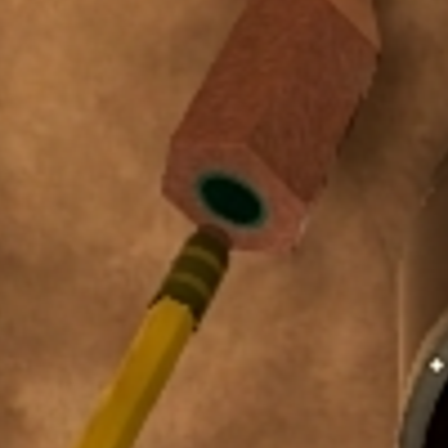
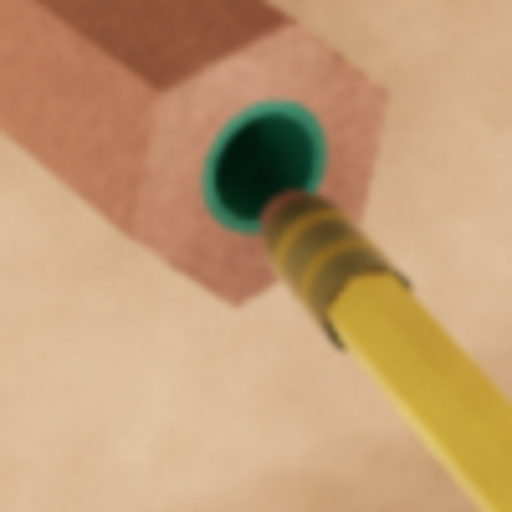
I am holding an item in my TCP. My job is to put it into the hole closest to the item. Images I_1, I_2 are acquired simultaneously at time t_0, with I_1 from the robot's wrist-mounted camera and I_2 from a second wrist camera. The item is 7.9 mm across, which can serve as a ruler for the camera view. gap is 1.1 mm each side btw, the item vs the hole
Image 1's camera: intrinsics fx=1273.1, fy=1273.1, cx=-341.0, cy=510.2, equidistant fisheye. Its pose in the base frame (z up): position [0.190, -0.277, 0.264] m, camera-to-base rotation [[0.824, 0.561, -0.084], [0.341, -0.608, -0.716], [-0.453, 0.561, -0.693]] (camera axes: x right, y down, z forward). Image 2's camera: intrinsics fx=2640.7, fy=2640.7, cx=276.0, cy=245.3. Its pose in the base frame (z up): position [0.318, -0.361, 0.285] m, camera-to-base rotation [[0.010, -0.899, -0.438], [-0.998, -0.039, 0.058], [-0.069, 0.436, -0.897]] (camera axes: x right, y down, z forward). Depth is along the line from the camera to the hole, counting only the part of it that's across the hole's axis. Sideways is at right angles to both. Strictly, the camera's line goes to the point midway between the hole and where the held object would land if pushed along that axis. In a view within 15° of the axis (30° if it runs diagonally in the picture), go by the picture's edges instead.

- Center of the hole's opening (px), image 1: (231, 200)
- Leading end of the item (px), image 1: (215, 236)
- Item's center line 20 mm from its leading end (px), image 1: (168, 326)
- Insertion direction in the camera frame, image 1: [0.57, -0.81, 0.18]
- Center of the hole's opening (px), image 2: (264, 167)
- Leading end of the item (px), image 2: (288, 218)
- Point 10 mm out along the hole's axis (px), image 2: (322, 209)
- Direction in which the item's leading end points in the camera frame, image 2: [-0.36, -0.43, 0.83]
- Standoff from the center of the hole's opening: 9.8 mm
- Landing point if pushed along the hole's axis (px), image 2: (233, 176)
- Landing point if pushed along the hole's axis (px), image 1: (239, 191)
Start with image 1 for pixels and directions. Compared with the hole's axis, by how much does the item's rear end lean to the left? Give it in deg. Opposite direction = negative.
-1
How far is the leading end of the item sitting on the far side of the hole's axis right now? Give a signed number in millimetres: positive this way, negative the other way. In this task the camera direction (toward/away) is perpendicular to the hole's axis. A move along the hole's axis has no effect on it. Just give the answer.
-3.2
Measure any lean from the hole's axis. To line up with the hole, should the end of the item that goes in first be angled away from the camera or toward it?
toward
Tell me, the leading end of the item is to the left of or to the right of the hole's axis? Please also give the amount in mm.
0.4 mm right
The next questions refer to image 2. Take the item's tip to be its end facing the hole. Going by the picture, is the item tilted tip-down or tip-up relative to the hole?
tip-up
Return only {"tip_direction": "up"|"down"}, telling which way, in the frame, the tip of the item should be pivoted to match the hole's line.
{"tip_direction": "down"}
